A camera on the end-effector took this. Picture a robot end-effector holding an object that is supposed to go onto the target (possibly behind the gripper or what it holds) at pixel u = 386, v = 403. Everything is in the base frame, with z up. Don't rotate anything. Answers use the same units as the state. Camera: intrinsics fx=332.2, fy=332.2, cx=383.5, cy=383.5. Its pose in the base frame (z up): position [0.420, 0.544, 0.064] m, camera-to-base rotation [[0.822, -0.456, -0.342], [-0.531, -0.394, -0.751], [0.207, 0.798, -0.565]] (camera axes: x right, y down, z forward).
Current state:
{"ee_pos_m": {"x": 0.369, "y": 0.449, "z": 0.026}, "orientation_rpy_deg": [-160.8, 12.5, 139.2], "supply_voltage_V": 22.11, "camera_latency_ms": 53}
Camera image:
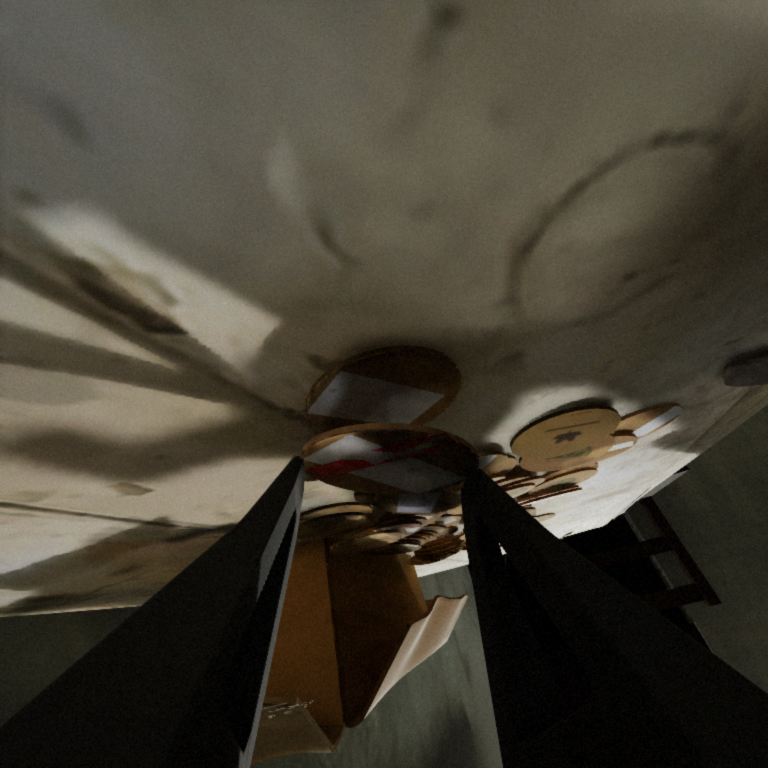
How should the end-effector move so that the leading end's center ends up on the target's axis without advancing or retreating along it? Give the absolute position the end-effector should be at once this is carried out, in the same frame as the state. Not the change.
{"x": 0.373, "y": 0.448, "z": 0.026}
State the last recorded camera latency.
53 ms
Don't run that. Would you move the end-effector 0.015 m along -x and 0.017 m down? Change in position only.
{"x": -0.015, "y": 0.000, "z": -0.017}
